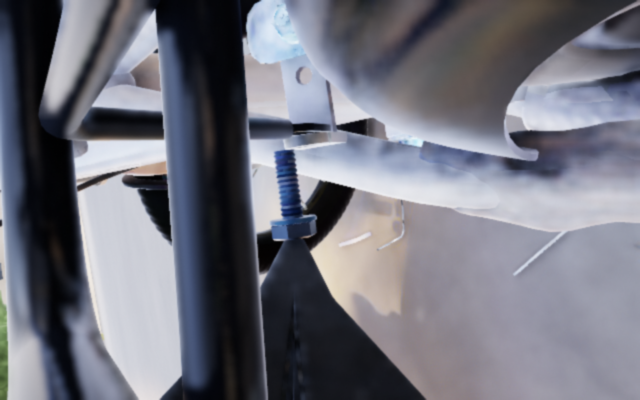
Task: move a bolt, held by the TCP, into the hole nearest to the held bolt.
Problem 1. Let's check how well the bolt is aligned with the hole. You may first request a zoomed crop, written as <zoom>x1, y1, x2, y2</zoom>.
<zoom>220, 120, 350, 250</zoom>
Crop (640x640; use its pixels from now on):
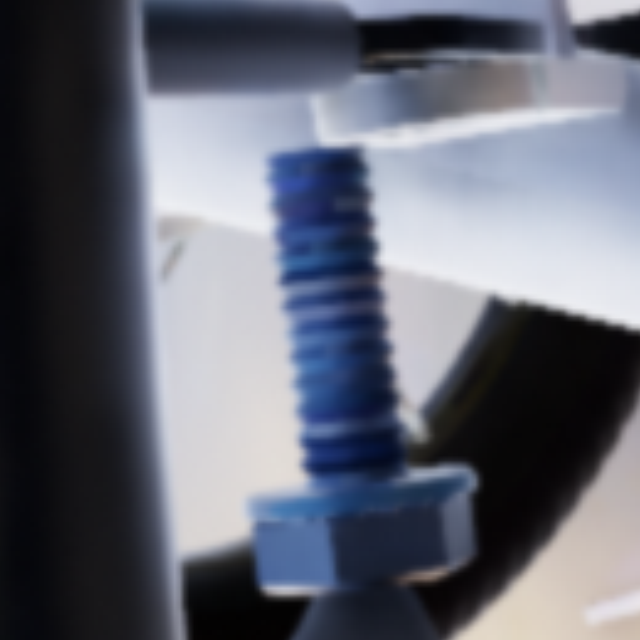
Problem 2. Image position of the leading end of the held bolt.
(313, 151)
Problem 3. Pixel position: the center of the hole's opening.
(429, 128)
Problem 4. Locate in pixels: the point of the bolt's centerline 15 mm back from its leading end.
(352, 443)
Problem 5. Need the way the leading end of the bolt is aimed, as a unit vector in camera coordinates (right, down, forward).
[-0.13, -0.99, -0.04]
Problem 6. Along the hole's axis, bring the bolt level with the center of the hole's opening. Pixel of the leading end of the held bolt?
(310, 132)
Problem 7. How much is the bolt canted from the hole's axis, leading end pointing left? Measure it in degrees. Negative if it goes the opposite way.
0
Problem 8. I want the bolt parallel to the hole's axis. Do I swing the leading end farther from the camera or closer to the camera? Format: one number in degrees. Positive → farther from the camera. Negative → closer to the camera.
0
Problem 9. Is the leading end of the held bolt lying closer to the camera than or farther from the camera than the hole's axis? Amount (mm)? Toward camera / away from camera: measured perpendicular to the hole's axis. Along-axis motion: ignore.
Can't tell exactly from this view: probably between 20.0 mm closer and 3.0 mm closer. I'd look again from closer, or from another side.
